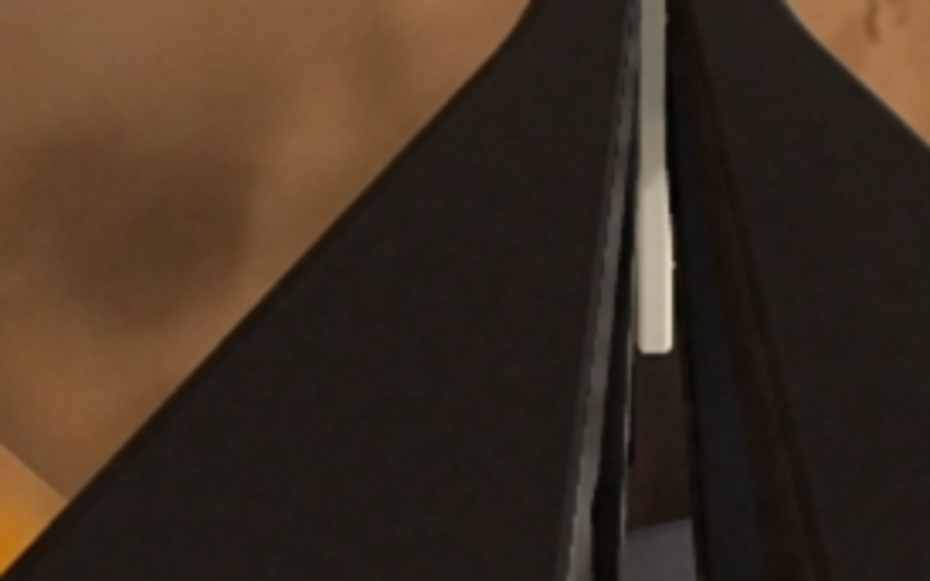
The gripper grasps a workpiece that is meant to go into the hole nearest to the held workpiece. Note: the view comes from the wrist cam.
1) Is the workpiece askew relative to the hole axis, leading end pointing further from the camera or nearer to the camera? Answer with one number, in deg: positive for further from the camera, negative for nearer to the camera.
9
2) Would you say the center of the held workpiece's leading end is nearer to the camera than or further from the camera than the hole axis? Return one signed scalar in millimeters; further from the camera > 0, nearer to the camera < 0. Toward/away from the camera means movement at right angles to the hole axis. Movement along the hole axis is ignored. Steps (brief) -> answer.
Leading end at [653, 303], hole at [604, 406]
Gap along the axis ≈ 1.5 mm
Pushed straight in, it lands at [657, 315]
Its miss has a component of 60.5 px further from the camera
Scale that way ≈ 8.35 px/mm
Offset = 60.5 / 8.35 = 7.2 mm
Answer: 7.2
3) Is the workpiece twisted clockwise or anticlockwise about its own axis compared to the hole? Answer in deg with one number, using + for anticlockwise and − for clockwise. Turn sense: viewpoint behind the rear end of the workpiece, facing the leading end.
-1
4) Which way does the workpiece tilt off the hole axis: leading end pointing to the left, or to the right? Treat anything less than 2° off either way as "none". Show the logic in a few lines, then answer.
Leading end at [653, 303]
30 mm back along its center line: [654, 63]
If it were straight, that would be at [577, 55]
The difference has a component of 68.7 px to the right
At about 10.55 px/mm, that's 68.7 / 10.55 = 6.5 mm
Its rear end leans asin(6.5 / 30) = 13° that way, so its leading end points to the left
Answer: left
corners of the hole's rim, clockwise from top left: [577, 348], [633, 336], [634, 470], [570, 484]
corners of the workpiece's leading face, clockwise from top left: [636, 255], [668, 255], [672, 356], [637, 356]
